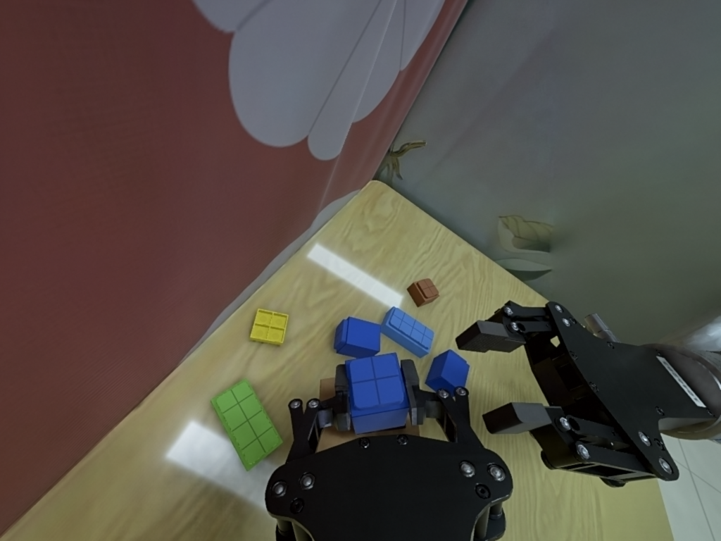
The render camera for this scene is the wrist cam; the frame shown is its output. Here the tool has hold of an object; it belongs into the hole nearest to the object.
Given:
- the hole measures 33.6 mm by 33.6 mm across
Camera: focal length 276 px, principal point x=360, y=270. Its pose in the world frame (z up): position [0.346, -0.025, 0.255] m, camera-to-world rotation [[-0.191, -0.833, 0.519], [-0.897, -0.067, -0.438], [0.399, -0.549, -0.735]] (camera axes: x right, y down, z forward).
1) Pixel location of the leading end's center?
x=375, y=403
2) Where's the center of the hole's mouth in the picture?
x=378, y=405
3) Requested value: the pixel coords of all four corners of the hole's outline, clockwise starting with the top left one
x=354, y=386, x=398, y=379, x=406, y=428, x=356, y=434
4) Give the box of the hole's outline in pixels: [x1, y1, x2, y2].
[354, 379, 406, 434]
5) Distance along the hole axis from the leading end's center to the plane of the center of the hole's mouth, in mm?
14.2 mm
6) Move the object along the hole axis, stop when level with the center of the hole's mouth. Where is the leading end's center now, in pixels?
x=378, y=412
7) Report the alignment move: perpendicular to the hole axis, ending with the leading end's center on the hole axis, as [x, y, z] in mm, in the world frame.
[4.1, -1.1, -0.9]
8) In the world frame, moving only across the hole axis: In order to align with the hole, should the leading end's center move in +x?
yes
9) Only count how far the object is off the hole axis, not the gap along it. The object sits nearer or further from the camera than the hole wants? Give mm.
Nearer, 4.2 mm.
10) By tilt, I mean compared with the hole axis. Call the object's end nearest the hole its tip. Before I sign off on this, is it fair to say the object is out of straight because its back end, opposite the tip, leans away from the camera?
No
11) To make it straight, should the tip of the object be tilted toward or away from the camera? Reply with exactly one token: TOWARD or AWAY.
TOWARD
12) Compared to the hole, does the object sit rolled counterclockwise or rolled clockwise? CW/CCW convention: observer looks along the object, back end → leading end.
counterclockwise
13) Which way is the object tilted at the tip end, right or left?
Left
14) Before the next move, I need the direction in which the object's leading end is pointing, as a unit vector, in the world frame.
[-0.18, -0.41, -0.89]
